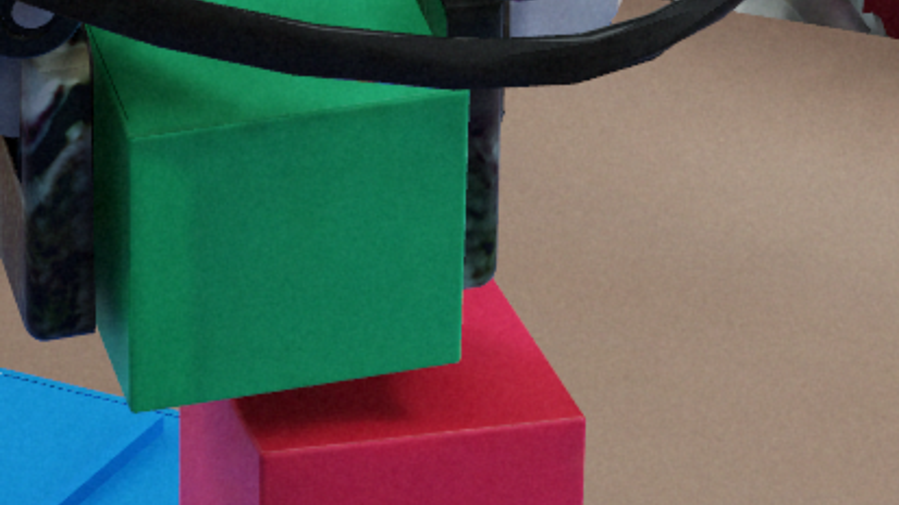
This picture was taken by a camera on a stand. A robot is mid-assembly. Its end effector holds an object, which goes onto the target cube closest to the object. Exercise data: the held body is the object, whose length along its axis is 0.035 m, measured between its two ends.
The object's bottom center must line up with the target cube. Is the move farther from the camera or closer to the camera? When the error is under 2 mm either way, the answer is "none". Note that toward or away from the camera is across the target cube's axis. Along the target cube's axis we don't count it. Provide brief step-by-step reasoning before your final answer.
Bottom at (254, 289), target cube at (380, 360)
Gap along the axis ≈ 8.8 mm
Pushed straight on, it lands at (253, 363)
Its miss has a component of 5.2 px closer to the camera
Scale that way ≈ 4.25 px/mm
Offset = 5.2 / 4.25 = 1.2 mm
Final answer: none

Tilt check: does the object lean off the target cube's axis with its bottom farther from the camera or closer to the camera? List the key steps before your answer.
If it were straight, the object would be seen about 64° from end-on
It's seen about 52° from end-on
Its upper end leans 64 - 52 = 12° closer to the camera, so its bottom points farther from the camera
Final answer: Farther

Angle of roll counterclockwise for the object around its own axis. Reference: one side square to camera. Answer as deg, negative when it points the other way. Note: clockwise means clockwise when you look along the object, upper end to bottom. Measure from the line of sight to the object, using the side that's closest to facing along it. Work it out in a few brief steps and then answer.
Across its bottom, its midline runs from (90, 314) to (415, 264)
Square to the camera, that would run from (85, 287) to (421, 290)
So it's rolled about 15° counterclockwise
Final answer: 15
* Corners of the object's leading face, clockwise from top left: (51, 215), (371, 168), (461, 364), (130, 416)
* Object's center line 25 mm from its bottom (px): (255, 96)
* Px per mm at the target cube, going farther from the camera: 4.2
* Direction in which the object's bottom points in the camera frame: [-0.06, 0.77, 0.63]
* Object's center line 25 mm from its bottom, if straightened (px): (255, 71)
